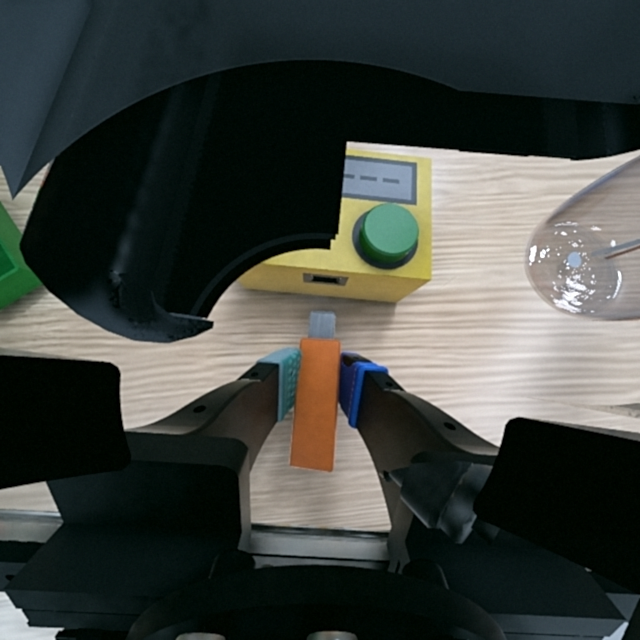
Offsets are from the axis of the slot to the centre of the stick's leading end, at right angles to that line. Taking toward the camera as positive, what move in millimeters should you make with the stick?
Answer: -4.5 mm
